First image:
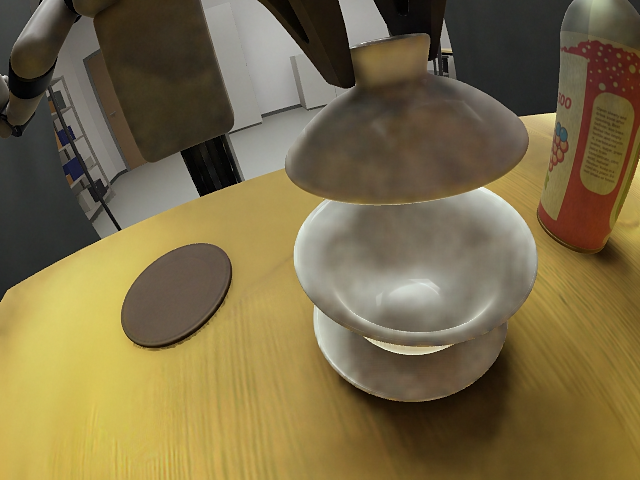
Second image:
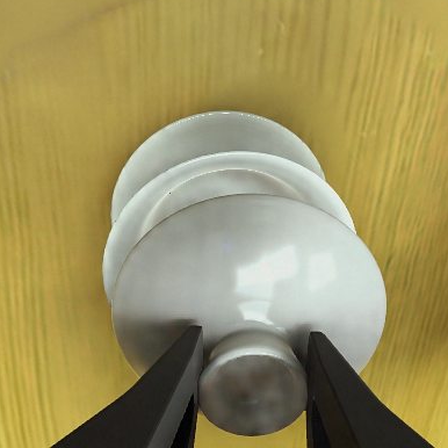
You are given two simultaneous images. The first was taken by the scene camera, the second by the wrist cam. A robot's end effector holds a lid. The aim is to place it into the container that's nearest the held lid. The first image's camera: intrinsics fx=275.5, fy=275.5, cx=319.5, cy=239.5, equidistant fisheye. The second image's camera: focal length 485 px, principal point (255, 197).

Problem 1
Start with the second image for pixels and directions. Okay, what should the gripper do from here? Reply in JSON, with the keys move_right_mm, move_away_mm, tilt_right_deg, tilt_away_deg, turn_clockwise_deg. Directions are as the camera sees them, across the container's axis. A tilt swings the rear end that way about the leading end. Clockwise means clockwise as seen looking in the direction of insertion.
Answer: {"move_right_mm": -1.7, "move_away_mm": 7.1, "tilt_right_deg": 7, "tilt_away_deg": 2, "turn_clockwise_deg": 0}
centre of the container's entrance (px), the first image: (416, 230)
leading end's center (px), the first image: (403, 132)
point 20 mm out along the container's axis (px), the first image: (417, 180)
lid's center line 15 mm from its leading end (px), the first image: (393, 85)
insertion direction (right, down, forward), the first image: [0.19, 0.76, 0.63]
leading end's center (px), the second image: (250, 316)
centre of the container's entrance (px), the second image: (234, 273)
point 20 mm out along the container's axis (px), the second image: (242, 308)
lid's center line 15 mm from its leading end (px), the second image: (251, 353)
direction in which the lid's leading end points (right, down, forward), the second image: [-0.04, -0.40, 0.92]
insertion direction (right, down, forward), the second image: [-0.16, -0.40, 0.90]
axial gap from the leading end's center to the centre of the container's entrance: 0.0333 m
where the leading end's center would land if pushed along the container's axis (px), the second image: (235, 254)
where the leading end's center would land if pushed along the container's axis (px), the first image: (406, 219)
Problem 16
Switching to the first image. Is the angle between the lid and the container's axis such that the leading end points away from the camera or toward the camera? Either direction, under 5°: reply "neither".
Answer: neither
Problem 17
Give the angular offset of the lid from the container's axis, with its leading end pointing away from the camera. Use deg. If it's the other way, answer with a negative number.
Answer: +4
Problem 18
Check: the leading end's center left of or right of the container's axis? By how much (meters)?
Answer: 0.0038 m left
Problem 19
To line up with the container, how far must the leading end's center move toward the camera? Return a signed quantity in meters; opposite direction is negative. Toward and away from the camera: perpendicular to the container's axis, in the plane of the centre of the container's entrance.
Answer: +0.0062
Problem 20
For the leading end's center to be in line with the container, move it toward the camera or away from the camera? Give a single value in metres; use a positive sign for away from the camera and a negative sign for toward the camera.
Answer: -0.0062
